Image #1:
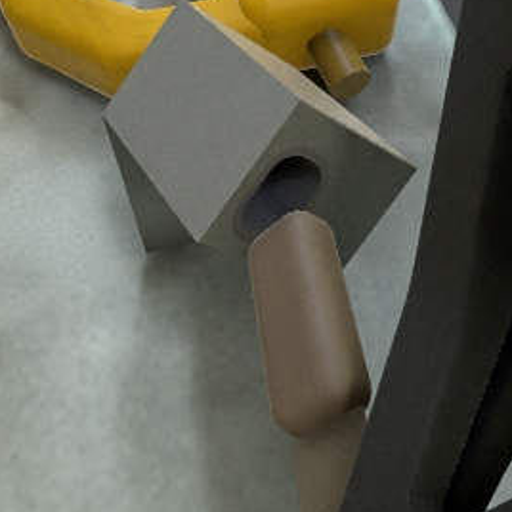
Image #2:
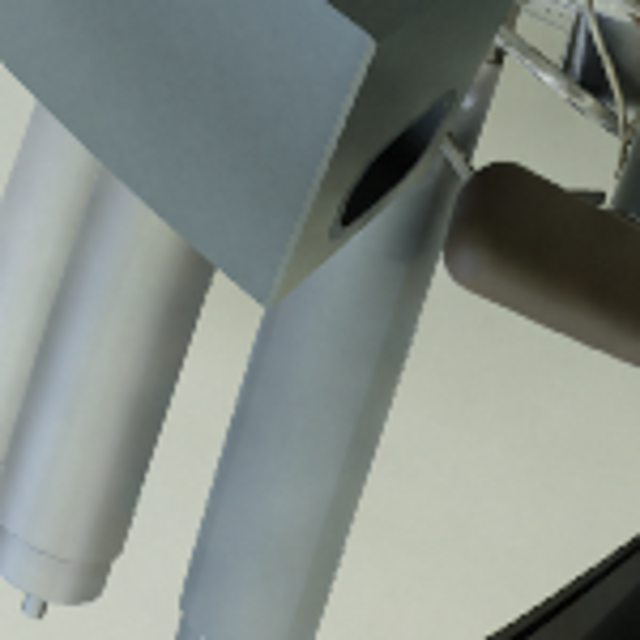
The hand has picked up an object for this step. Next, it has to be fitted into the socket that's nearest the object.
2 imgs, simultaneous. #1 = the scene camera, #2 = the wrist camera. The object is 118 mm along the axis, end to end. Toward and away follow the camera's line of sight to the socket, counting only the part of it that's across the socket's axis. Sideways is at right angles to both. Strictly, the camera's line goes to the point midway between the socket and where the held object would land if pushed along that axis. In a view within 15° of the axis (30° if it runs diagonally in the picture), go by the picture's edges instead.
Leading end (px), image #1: (287, 229)
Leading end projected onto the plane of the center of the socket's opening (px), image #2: (401, 166)
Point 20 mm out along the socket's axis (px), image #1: (349, 270)
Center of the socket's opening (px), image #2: (394, 164)
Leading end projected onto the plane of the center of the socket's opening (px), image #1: (265, 205)
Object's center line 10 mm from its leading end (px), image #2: (545, 252)
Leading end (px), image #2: (457, 208)
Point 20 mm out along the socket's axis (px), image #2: (564, 287)
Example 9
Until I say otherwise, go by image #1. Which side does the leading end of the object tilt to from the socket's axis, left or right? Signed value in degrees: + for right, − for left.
+24
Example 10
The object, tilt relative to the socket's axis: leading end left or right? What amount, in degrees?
24° right
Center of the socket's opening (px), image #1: (281, 197)
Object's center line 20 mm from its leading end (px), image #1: (308, 338)
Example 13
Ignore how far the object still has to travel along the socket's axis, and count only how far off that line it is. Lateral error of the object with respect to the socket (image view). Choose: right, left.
Left
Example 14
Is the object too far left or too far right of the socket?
left
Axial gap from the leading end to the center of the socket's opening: 7.0 mm
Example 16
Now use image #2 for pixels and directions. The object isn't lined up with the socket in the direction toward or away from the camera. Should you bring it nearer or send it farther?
Nearer
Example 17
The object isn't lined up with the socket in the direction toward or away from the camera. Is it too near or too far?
Too far
